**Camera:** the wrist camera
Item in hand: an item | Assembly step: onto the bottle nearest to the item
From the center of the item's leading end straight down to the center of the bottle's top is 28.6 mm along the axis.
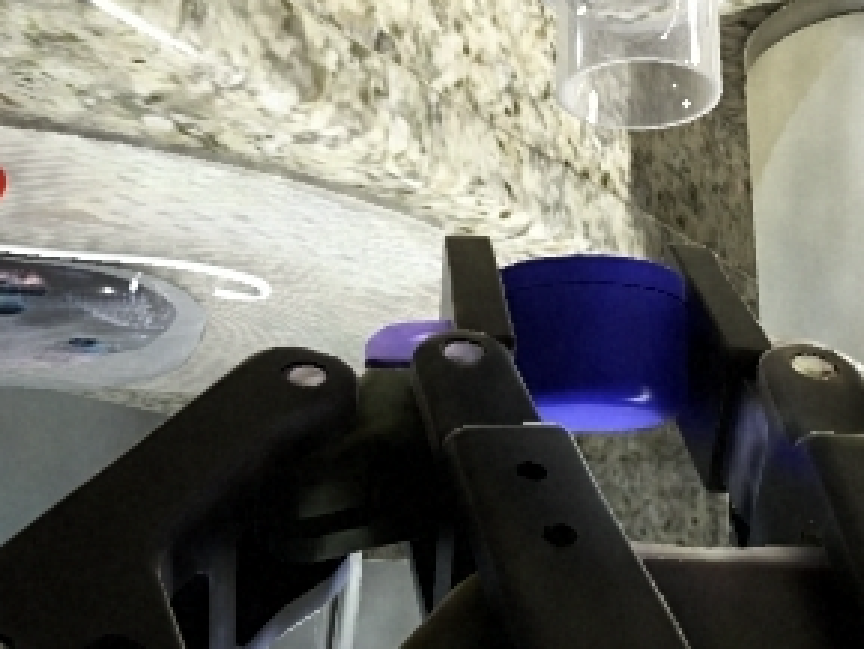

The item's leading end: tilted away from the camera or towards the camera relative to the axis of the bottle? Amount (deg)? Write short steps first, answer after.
Leading end at (582, 284)
10 mm back along its center line: (584, 350)
If it were straight, that would be at (582, 349)
The difference has a component of 0.2 px away from the camera
At about 1.64 px/mm, that's 0.2 / 1.64 = 0.1 mm
Its back end leans asin(0.1 / 10) = 1° that way, so its leading end points towards the camera
So: towards, 1°

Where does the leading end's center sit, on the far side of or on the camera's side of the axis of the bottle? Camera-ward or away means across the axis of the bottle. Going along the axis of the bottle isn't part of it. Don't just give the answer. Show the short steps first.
Leading end at (582, 284), bottle at (637, 94)
Gap along the axis ≈ 28.6 mm
Pushed straight on, it lands at (583, 114)
Its miss has a component of 19.1 px away from the camera
Scale that way ≈ 2.84 px/mm
Offset = 19.1 / 2.84 = 6.7 mm
So: far side

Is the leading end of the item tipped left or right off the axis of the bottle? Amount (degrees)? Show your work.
Leading end at (582, 284)
10 mm back along its center line: (584, 350)
If it were straight, that would be at (582, 349)
The difference has a component of 1.9 px right
At about 6.85 px/mm, that's 1.9 / 6.85 = 0.3 mm
Its back end leans asin(0.3 / 10) = 2° that way, so its leading end points left
So: left, 2°
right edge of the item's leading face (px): (683, 283)
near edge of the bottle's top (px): (639, 53)
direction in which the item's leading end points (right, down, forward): [0.03, -0.92, 0.38]
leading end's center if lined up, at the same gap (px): (641, 271)
